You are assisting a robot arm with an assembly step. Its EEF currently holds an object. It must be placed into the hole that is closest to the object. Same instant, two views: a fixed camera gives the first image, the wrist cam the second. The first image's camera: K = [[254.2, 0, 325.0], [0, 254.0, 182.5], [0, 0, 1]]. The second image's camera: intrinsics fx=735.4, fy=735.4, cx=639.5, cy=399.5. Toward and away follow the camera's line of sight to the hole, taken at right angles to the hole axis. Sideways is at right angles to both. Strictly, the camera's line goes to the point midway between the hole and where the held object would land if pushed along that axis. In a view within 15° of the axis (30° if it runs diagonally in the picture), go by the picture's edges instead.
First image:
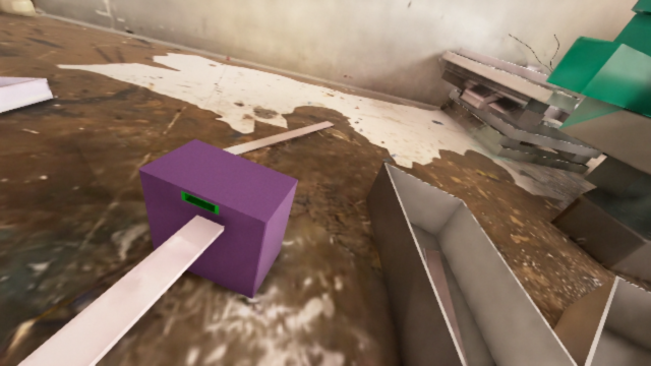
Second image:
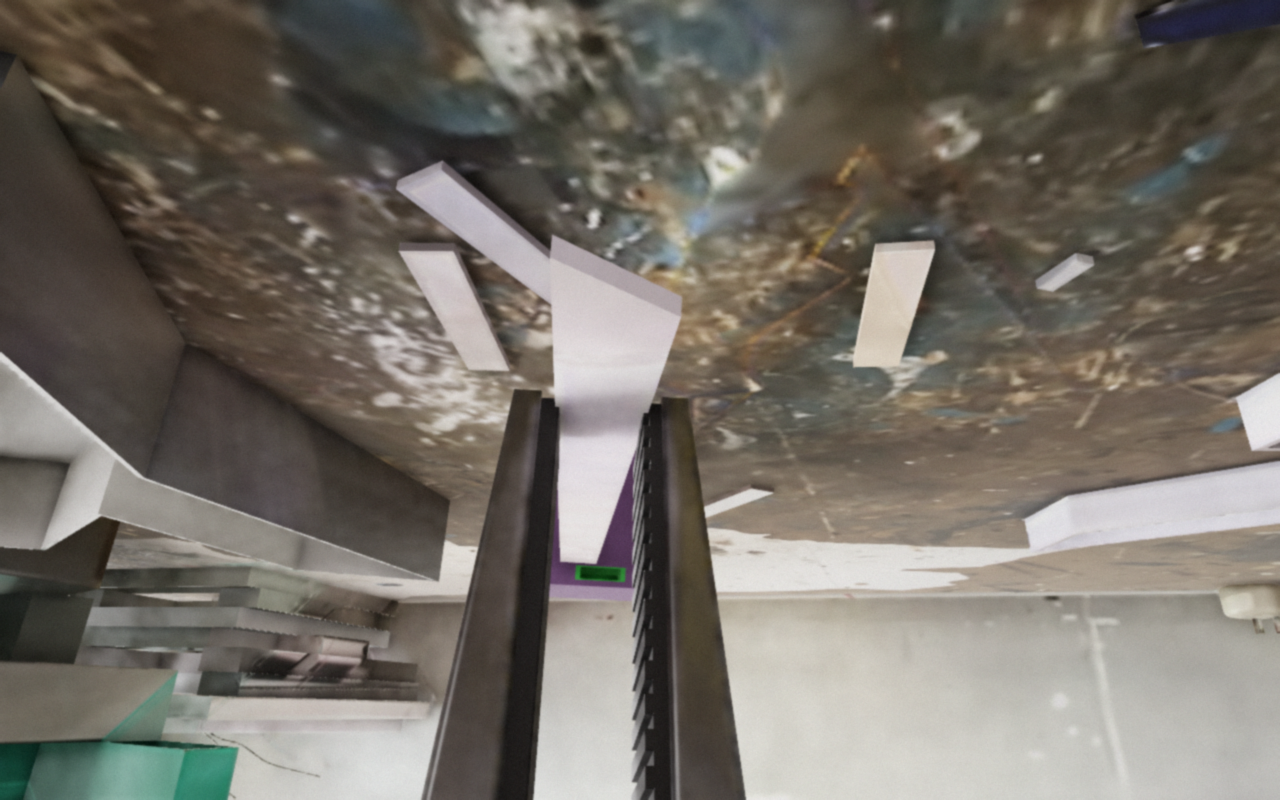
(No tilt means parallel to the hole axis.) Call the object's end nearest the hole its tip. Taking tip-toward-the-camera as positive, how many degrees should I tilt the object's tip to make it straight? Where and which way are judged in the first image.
2 degrees
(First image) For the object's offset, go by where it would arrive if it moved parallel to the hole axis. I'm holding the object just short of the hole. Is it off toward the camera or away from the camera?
It's off toward the camera.
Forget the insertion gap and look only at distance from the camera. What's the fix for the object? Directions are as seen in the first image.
Move it away from the camera.
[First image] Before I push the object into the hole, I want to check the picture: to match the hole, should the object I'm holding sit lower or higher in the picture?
higher
